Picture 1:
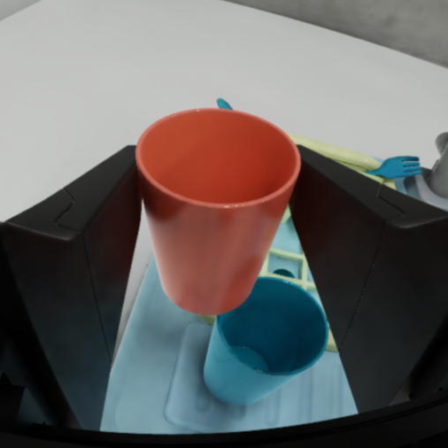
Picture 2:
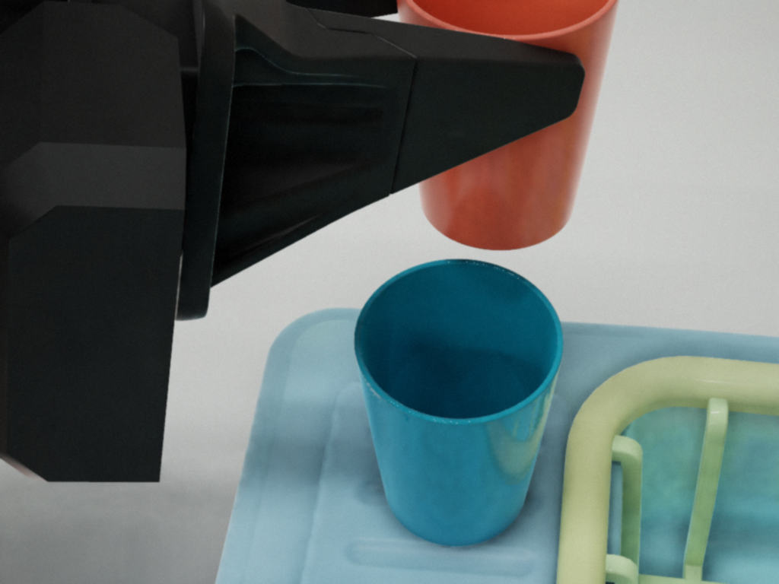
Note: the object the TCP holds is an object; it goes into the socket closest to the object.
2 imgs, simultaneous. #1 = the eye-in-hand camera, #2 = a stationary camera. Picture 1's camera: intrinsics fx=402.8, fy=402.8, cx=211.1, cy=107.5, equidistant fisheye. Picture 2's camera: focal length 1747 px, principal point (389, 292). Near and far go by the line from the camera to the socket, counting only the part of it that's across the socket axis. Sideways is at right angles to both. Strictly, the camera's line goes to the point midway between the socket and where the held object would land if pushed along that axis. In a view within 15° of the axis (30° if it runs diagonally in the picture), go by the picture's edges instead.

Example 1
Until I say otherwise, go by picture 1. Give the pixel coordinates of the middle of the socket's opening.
(274, 322)
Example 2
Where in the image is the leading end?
(207, 277)
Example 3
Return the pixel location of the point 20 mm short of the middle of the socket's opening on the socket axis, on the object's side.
(294, 293)
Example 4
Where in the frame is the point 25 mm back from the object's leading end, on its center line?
(211, 227)
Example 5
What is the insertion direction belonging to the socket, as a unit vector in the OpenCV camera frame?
[-0.19, 0.84, 0.51]
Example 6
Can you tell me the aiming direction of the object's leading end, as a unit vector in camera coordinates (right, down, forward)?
[-0.06, 0.86, 0.50]
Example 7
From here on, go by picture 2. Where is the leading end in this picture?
(496, 201)
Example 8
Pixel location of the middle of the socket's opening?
(458, 337)
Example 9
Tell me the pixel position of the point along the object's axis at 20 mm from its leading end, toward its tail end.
(501, 121)
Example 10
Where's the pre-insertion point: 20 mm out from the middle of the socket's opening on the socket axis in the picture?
(459, 271)
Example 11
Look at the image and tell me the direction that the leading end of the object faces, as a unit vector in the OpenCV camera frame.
[0.00, 0.74, 0.68]
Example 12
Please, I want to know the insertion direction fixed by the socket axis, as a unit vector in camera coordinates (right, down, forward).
[0.02, 0.64, 0.77]
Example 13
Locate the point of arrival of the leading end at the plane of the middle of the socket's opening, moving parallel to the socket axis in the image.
(495, 235)
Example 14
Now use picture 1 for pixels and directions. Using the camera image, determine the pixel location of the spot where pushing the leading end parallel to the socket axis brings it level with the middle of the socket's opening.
(201, 293)
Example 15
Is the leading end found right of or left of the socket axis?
left
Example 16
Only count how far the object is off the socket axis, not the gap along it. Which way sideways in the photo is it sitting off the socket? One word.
left
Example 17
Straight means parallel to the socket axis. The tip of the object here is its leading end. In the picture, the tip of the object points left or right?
right
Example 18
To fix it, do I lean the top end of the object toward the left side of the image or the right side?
Right side
